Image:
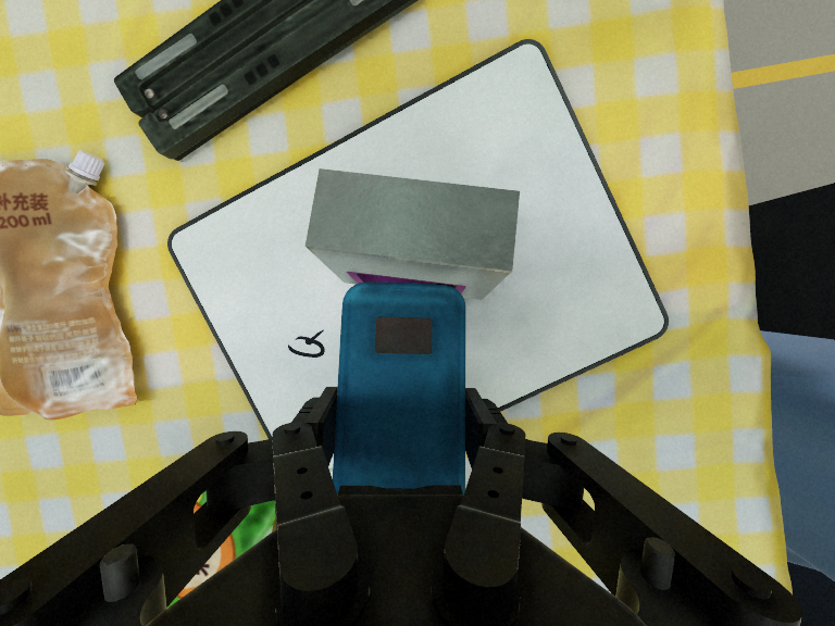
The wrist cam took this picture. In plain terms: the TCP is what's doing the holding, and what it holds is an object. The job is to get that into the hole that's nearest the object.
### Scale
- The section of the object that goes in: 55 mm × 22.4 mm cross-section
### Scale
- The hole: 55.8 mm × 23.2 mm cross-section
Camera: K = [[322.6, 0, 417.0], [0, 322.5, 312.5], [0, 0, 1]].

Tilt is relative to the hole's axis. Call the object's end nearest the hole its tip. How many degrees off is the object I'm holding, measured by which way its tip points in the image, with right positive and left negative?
-6°
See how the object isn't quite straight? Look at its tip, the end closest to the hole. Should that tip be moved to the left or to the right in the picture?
Right
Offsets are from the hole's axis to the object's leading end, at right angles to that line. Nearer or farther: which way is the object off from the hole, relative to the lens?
Nearer
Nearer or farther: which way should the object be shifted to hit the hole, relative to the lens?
Farther
